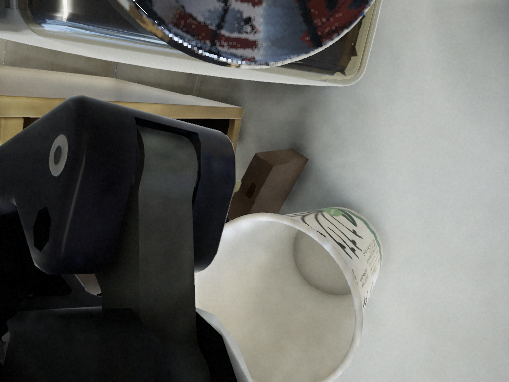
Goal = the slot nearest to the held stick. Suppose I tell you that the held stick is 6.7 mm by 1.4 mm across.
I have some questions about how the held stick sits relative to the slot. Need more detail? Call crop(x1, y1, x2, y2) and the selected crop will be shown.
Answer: crop(180, 150, 280, 250)
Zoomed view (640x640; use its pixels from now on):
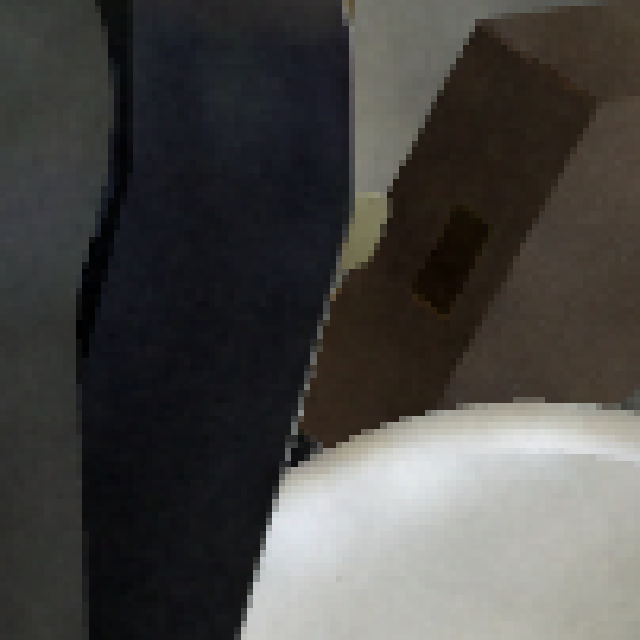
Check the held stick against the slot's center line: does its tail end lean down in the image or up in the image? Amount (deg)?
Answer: Unclear from this view: probably between 26.0 degrees up and 19.0 degrees down. I'd look again from closer, or from another side.
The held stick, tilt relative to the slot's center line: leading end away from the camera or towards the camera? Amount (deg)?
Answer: Can't tell exactly from this view: probably between 9.0 degrees towards and 36.0 degrees away. A closer look or another angle would help.
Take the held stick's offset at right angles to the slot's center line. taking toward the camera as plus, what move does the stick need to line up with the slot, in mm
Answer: +2.0 mm
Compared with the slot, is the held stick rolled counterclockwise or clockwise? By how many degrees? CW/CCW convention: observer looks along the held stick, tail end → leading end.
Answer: Counterclockwise, 10.0 degrees
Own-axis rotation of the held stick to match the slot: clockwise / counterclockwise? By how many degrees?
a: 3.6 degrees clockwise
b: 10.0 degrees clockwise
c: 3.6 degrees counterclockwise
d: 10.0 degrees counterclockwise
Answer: b
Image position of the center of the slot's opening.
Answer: [451, 260]
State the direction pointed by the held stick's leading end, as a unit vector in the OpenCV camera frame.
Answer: [0.44, -0.12, 0.89]
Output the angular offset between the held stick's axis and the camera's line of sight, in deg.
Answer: 28.5 degrees
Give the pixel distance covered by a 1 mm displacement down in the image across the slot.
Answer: 11.0
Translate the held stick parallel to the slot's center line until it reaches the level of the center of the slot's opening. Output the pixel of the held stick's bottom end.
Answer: [420, 215]
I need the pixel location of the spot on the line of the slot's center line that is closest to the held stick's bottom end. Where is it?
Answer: [409, 272]
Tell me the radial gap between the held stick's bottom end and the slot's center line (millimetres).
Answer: 5.1 mm
